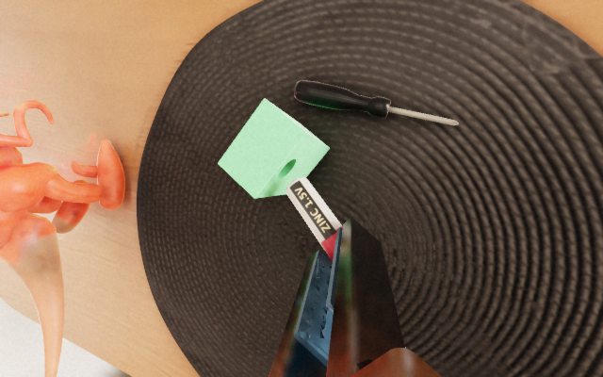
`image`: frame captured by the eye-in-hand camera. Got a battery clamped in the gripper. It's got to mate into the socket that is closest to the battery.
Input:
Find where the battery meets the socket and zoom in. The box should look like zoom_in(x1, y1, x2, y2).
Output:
zoom_in(210, 110, 360, 260)
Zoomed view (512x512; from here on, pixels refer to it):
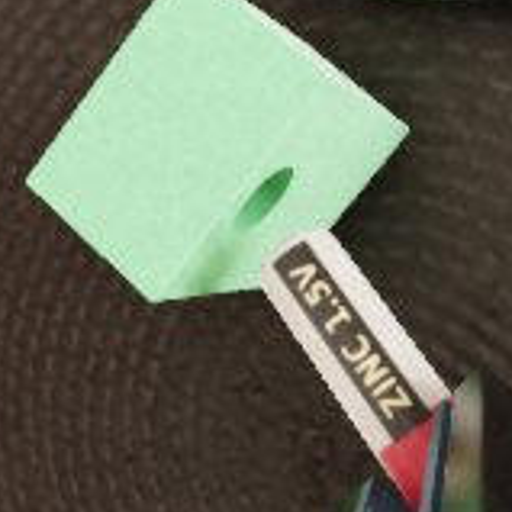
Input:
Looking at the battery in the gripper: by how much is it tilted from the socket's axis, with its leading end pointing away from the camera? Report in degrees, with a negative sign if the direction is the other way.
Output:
+15
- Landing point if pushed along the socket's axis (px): [248, 214]
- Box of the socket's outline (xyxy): [231, 166, 293, 235]
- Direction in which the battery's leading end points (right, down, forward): [-0.52, -0.73, 0.44]
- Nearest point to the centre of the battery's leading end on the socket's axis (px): [307, 241]
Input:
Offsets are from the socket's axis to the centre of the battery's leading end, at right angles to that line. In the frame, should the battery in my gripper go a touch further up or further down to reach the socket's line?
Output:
up
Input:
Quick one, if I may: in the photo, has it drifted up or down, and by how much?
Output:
Down, 3.2 mm
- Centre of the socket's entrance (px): [262, 201]
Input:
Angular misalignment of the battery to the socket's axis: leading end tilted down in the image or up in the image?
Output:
Up
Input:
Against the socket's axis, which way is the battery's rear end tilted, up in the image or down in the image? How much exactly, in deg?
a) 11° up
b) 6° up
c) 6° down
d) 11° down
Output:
d
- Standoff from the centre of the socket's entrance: 10.2 mm
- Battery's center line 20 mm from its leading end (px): [360, 350]
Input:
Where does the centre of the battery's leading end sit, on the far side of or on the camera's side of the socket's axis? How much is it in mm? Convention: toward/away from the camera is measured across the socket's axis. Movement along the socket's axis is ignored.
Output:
1.4 mm to the camera's side
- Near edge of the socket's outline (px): [253, 192]
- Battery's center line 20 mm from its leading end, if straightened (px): [385, 337]
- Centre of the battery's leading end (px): [293, 254]
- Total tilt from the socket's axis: 19°
